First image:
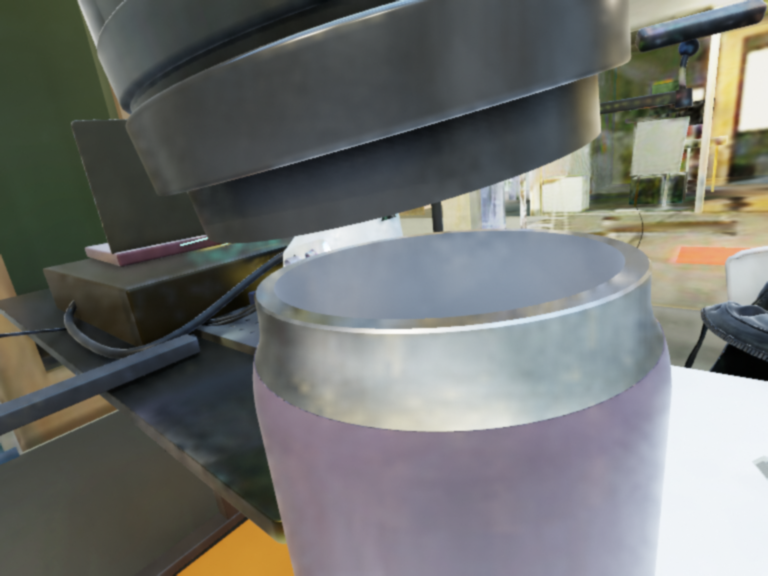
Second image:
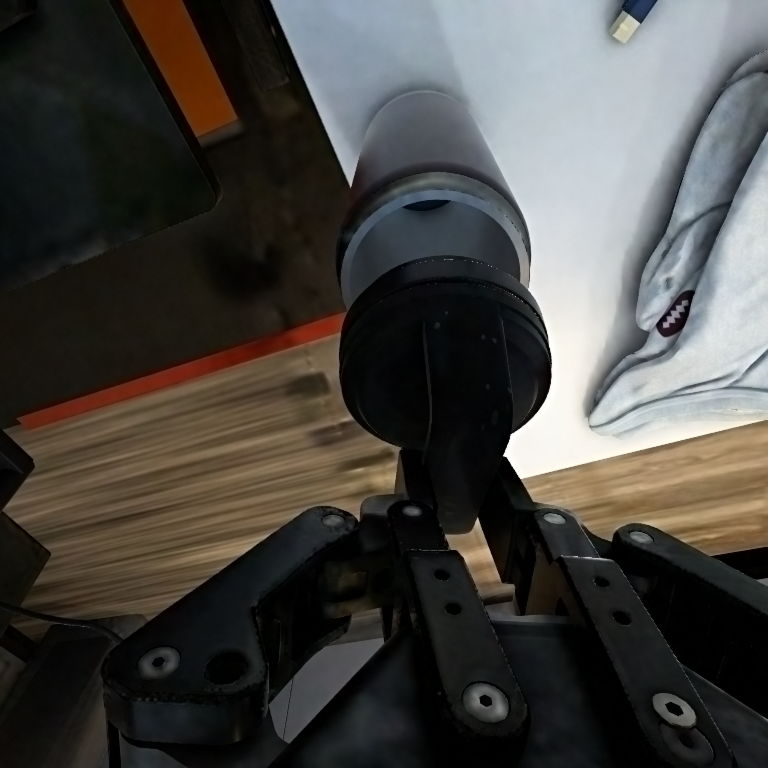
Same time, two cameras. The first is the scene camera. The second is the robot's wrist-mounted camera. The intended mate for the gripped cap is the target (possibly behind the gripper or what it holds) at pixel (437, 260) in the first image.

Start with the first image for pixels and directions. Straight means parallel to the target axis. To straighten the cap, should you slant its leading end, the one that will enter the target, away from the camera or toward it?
toward
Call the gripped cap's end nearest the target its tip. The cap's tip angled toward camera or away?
away
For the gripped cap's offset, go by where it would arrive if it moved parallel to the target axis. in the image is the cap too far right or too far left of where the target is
too far left
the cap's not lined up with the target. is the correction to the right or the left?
to the right
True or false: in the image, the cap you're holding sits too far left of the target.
True
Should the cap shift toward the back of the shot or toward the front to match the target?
Toward the back
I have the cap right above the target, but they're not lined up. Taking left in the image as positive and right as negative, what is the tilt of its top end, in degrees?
8°
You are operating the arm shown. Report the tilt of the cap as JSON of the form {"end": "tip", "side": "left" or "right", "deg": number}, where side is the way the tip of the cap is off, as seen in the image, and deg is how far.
{"end": "tip", "side": "right", "deg": 8}
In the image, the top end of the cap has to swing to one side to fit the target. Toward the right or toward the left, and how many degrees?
Toward the right, 8°
